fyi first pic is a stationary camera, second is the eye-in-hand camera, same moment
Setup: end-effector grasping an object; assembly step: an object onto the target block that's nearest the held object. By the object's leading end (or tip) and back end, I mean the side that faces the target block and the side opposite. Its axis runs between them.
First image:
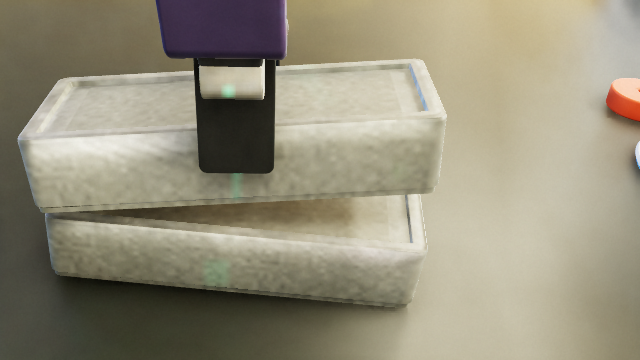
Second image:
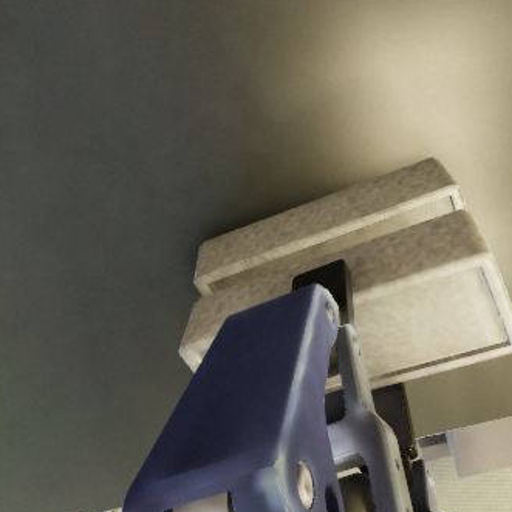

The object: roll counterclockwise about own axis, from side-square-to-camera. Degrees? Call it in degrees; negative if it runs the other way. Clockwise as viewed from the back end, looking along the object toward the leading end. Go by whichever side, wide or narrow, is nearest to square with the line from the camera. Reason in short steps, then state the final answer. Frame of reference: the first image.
Across its leading end, its midline runs from [60, 180] to [424, 160]
Square to the camera, that would run from [55, 191] to [420, 150]
So it's rolled about 7° clockwise
Answer: -7
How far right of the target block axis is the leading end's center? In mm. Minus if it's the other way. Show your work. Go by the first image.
Leading end at [242, 170], target block at [245, 193]
Gap along the axis ≈ 11.2 mm
Pushed straight on, it lands at [241, 197]
Its miss has a component of 3.4 px left
Scale that way ≈ 2.88 px/mm
Offset = 3.4 / 2.88 = 1.2 mm
Answer: -1.2
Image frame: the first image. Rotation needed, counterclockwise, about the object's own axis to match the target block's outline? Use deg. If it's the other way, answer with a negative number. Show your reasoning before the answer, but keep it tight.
Across its leading end, its midline runs from [60, 180] to [424, 160]
Matched to the target block, that would run from [64, 174] to [426, 166]
So it's rolled about 4° counterclockwise
Answer: -4
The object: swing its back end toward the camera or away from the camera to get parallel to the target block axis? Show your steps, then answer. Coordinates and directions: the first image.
If it were straight, the object would be seen about 57° from end-on
It's seen about 61° from end-on
Its back end leans 61 - 57 = 4° away from the camera, so its leading end points toward the camera
Answer: toward
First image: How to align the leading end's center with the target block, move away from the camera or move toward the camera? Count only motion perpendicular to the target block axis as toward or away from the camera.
away
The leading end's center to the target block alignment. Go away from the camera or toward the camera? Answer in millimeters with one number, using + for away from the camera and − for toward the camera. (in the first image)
2.6
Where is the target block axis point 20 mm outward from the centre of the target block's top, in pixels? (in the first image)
[247, 144]
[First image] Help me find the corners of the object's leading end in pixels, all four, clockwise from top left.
[77, 148], [414, 130], [436, 195], [40, 217]
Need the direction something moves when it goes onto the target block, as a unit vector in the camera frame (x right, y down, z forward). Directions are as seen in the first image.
[-0.09, 0.83, 0.54]
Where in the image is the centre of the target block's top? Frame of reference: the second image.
[341, 273]
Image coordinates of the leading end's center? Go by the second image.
[344, 294]
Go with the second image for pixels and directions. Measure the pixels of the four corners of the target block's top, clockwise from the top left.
[190, 280], [460, 181], [483, 266], [238, 352]
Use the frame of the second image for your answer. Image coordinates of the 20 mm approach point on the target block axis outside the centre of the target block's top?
[346, 303]
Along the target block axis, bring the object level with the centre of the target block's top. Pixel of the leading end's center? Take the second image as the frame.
[341, 278]
